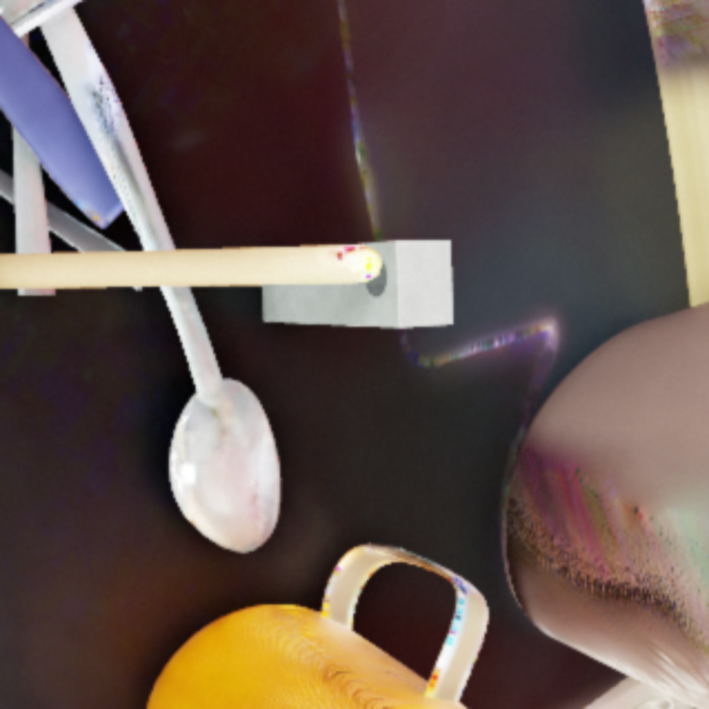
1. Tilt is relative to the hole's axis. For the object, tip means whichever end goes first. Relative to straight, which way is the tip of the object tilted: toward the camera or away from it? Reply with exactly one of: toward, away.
toward
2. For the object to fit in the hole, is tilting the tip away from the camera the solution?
Yes
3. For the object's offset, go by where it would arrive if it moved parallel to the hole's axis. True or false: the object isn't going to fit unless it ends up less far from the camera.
False
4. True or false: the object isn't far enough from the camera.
True
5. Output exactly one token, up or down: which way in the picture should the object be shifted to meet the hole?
down
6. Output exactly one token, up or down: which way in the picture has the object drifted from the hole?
up
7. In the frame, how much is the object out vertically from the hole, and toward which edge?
3.4 mm, toward the top edge
